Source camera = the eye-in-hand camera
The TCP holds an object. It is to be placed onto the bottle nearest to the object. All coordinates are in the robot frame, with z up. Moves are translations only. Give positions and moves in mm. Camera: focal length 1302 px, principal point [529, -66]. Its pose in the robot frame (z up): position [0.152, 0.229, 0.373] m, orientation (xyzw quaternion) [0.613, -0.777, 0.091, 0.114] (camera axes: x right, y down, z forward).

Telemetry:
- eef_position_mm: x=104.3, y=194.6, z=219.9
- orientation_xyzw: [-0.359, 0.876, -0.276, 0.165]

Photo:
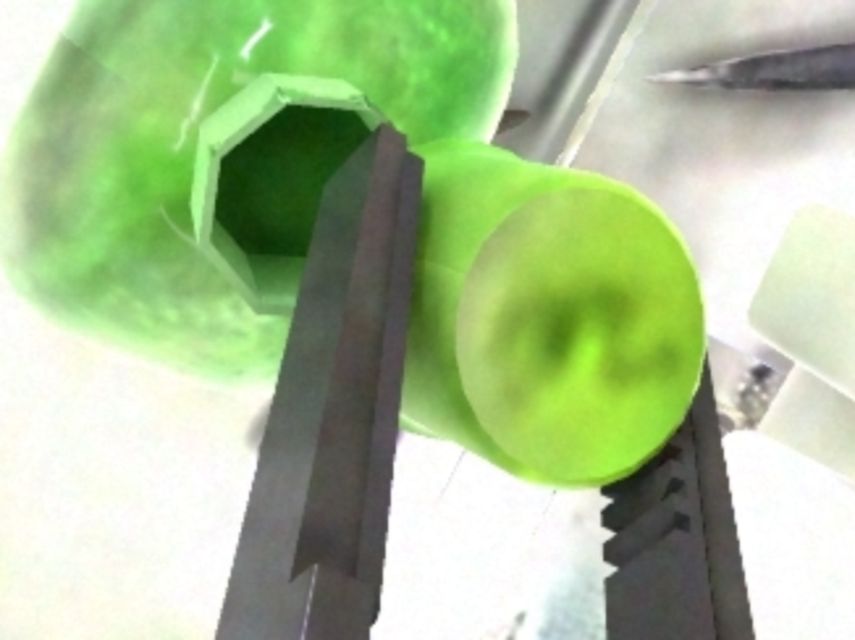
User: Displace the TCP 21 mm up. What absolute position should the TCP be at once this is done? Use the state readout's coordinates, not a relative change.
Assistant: x=104.3, y=194.6, z=240.9
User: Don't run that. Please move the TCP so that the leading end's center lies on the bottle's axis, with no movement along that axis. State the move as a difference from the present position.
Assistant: x=13.4, y=14.0, z=0.0
